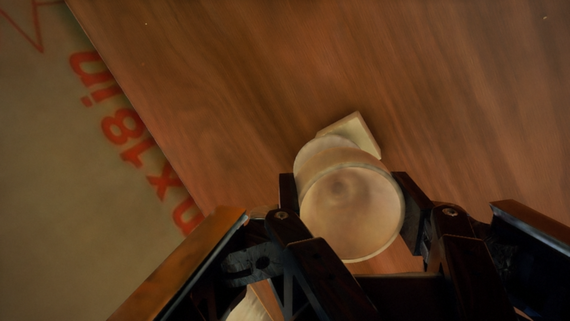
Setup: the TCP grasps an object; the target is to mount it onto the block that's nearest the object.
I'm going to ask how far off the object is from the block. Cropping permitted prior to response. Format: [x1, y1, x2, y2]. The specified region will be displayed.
[230, 90, 420, 280]
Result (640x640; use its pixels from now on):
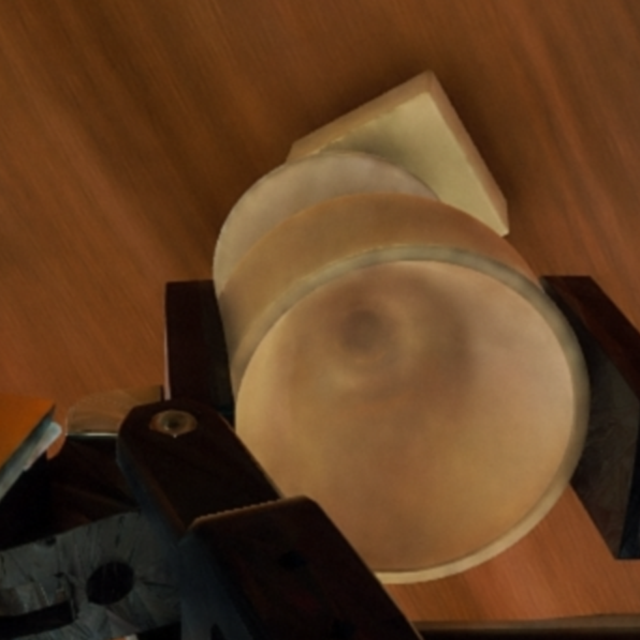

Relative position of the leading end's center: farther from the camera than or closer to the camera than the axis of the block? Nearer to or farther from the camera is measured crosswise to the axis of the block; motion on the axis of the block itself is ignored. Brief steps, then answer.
Leading end at (334, 268), block at (393, 201)
Gap along the axis ≈ 10.3 mm
Pushed straight on, it lands at (339, 244)
Its miss has a component of 51.0 px farther from the camera
Scale that way ≈ 5.31 px/mm
Offset = 51.0 / 5.31 = 9.6 mm
So: farther

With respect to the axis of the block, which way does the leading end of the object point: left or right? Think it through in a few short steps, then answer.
Leading end at (334, 268)
50 mm back along its center line: (393, 397)
If it were straight, that would be at (301, 424)
The difference has a component of 86.6 px right
At about 7.77 px/mm, that's 86.6 / 7.77 = 11.1 mm
Its back end leans asin(11.1 / 50) = 13° that way, so its leading end points left
So: left

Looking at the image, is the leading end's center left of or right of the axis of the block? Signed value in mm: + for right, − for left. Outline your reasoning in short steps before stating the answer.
Leading end at (334, 268), block at (393, 201)
Gap along the axis ≈ 10.3 mm
Pushed straight on, it lands at (339, 244)
Its miss has a component of 46.2 px left
Scale that way ≈ 5.78 px/mm
Offset = 46.2 / 5.78 = 8.0 mm
So: -8.0

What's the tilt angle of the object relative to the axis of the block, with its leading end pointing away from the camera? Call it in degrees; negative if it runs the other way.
7

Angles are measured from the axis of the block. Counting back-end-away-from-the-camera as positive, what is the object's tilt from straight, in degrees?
-7 degrees
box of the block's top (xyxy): [278, 89, 511, 304]
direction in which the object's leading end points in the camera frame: [-0.03, -0.31, 0.95]
